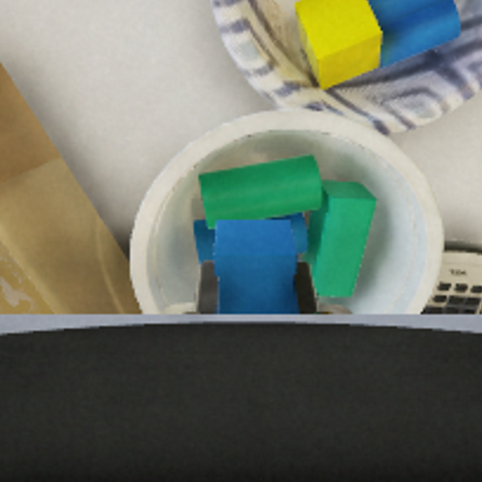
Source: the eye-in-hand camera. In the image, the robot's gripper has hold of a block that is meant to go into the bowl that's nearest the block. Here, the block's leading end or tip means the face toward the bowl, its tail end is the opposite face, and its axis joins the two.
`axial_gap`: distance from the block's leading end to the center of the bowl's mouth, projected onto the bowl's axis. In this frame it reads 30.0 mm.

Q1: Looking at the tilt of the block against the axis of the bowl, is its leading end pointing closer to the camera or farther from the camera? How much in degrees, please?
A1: 0°
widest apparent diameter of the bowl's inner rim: 281 px
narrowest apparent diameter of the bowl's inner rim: 241 px
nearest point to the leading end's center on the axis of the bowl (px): [293, 300]
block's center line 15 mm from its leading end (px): [253, 300]
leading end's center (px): [252, 281]
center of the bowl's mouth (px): [286, 266]
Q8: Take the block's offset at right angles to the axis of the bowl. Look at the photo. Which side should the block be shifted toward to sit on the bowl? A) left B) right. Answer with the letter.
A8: B
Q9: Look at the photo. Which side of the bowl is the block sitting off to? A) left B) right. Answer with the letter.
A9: A
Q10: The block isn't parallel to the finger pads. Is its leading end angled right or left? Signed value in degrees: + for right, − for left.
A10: -1
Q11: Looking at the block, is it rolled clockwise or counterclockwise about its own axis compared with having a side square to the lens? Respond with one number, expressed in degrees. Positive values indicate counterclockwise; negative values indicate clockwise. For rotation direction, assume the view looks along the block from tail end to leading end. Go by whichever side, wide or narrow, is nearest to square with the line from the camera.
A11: -3
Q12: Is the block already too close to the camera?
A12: Yes
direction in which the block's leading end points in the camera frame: [-0.02, -0.46, 0.89]
